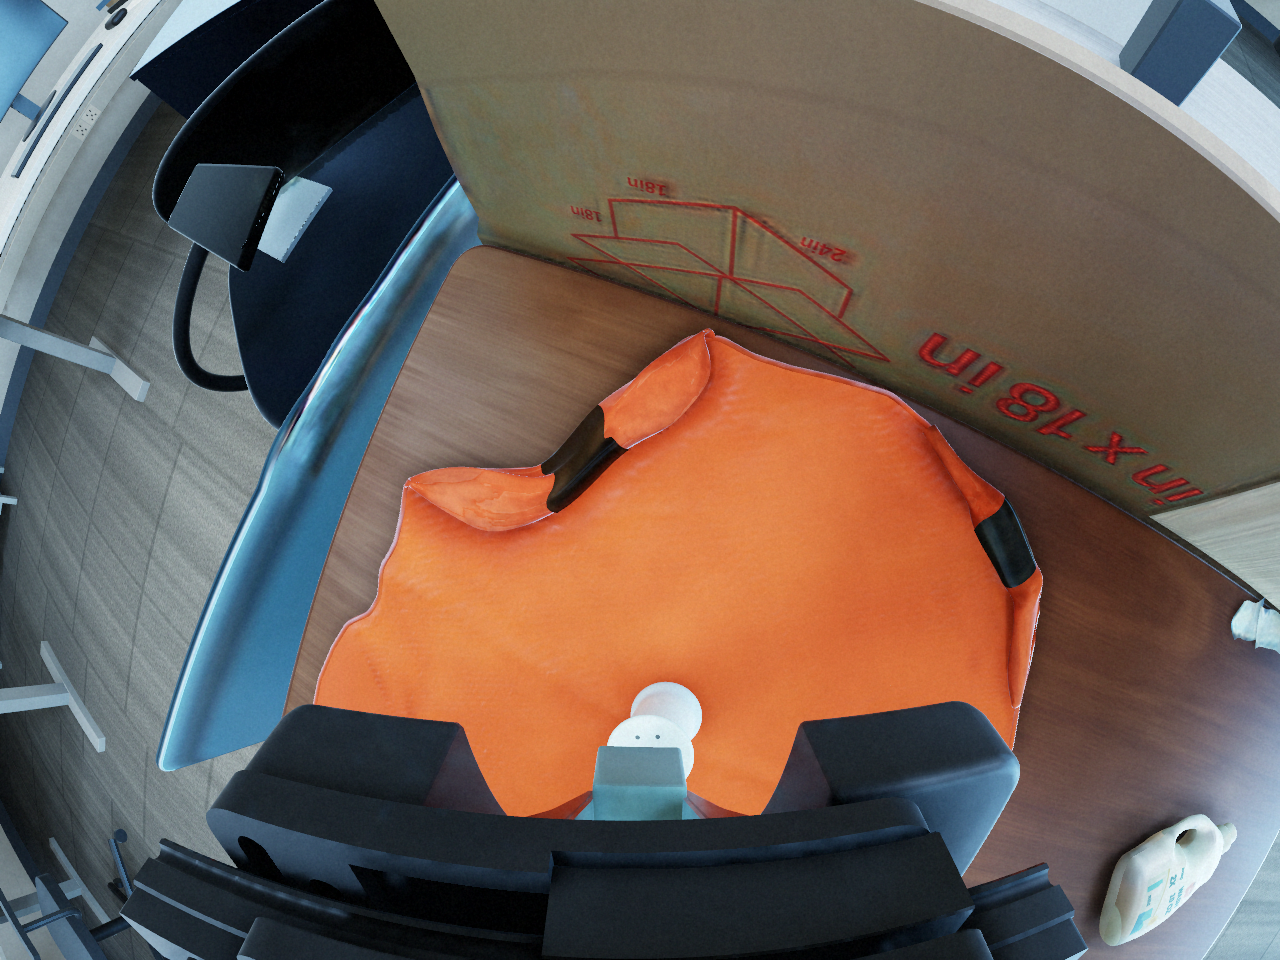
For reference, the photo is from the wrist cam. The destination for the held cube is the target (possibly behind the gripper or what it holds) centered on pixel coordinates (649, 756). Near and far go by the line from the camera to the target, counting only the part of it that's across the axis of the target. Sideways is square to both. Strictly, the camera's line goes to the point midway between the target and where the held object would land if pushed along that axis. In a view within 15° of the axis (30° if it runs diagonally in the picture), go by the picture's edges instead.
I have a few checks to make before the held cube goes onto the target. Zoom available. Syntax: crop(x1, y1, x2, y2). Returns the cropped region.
crop(560, 680, 730, 850)
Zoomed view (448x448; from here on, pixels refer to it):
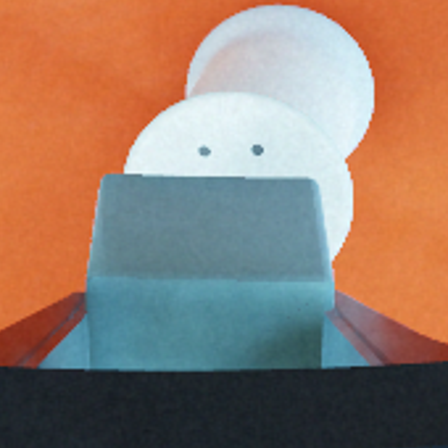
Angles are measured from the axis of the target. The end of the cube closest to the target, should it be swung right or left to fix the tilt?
It should be swung right.
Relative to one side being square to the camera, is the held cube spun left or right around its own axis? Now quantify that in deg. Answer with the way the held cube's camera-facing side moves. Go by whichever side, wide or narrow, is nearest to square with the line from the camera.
right, 1°
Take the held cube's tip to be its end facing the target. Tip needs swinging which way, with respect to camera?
Away from the camera.
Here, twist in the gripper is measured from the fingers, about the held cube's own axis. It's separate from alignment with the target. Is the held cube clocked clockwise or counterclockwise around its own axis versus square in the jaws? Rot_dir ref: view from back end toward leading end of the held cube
clockwise
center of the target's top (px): (235, 201)
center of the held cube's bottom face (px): (207, 259)
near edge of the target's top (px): (276, 100)
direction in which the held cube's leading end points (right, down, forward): [0.00, -0.02, 1.00]
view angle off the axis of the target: 23°
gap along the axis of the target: 20 mm
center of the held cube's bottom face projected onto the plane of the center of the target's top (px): (233, 198)
